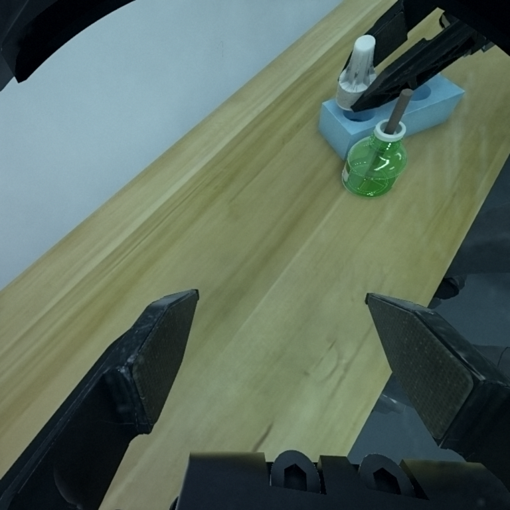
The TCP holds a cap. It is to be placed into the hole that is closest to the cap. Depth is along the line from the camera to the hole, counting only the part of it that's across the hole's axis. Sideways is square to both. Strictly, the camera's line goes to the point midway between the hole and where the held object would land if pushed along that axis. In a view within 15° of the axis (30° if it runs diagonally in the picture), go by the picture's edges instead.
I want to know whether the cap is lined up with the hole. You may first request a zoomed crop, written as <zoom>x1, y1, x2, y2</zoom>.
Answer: <zoom>280, 0, 420, 140</zoom>
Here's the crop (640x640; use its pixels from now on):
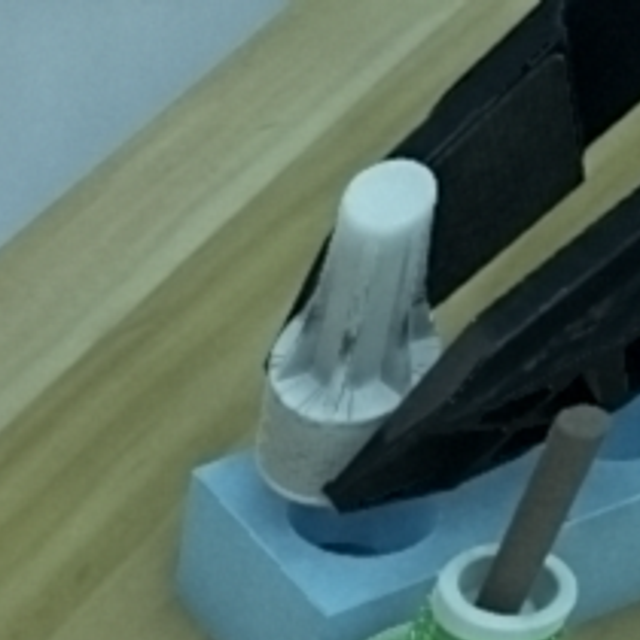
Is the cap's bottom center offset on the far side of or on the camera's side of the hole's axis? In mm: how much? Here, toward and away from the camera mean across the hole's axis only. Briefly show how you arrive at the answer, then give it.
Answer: Bottom at (334, 442), hole at (362, 508)
Gap along the axis ≈ 13.8 mm
Pushed straight in, it lands at (315, 514)
Its miss has a component of 10.7 px towards the camera
Scale that way ≈ 3.29 px/mm
Offset = 10.7 / 3.29 = 3.3 mm
Answer: camera's side, 3.3 mm
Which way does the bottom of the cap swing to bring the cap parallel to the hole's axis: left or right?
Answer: left
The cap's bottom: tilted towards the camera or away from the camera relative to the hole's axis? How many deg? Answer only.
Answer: away, 14°
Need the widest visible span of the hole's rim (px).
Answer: 155 px
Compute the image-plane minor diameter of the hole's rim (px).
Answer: 94 px
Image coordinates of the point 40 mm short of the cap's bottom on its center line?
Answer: (385, 210)
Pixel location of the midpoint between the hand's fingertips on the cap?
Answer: (296, 441)
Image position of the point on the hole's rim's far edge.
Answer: (375, 463)
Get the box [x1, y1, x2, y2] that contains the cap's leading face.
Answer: [255, 379, 416, 506]
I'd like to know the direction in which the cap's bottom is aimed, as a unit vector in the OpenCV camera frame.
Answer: [0.23, 0.21, 0.95]
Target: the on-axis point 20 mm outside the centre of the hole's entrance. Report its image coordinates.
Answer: (396, 400)
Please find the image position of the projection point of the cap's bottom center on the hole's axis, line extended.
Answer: (385, 436)
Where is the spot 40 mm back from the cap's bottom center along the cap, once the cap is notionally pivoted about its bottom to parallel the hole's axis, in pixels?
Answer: (407, 168)
